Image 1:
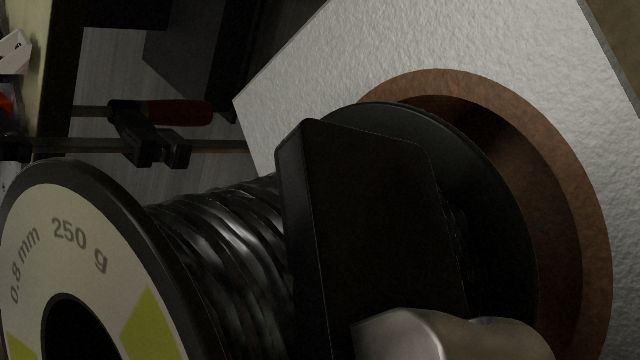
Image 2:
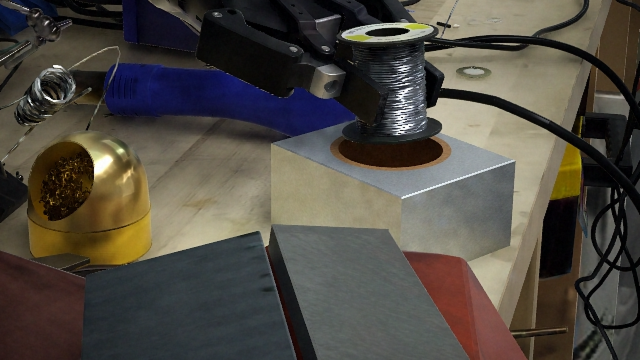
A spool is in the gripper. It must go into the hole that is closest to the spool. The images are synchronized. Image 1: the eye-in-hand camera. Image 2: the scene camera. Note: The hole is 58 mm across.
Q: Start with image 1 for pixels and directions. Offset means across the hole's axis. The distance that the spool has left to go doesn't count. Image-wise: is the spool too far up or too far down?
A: Too far up

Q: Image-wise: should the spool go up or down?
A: Down

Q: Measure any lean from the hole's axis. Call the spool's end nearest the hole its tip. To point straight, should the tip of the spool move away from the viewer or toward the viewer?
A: toward

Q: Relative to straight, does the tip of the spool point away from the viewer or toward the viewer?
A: away

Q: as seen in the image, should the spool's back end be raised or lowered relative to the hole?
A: it should be raised.
